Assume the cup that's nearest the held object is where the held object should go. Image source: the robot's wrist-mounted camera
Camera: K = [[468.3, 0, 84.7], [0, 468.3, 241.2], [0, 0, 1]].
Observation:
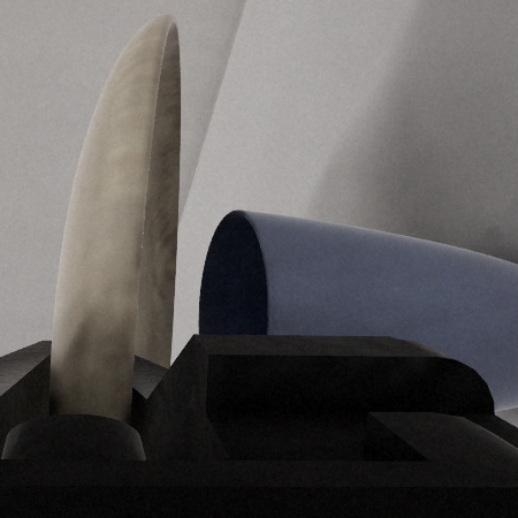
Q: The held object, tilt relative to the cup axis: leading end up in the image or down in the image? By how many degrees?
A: Down, 0.6°
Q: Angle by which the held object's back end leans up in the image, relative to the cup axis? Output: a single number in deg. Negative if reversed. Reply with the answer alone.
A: 0.6
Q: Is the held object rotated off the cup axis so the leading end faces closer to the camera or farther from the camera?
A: Closer
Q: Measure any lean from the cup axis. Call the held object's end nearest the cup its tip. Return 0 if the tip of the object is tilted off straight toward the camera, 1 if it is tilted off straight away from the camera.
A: 0
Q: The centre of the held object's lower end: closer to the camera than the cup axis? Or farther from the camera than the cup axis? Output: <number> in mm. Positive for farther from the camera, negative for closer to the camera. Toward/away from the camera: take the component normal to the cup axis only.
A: -9
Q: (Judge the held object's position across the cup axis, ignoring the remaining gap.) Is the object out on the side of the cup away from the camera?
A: No
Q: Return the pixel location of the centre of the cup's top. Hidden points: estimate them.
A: (226, 312)
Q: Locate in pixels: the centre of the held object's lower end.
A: (165, 316)
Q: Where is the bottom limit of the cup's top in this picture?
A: (223, 420)
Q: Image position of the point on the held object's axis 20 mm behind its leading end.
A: (110, 311)
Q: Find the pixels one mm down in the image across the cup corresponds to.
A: 2.7
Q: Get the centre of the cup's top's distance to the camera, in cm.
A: 18.7 cm
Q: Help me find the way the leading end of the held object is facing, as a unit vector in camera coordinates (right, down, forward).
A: [0.97, 0.05, -0.22]
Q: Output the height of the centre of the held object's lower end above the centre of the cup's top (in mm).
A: 25 mm
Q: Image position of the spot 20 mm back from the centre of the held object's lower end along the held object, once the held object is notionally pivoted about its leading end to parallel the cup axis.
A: (109, 312)
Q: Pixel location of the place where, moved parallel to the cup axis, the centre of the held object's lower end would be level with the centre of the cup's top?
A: (234, 321)
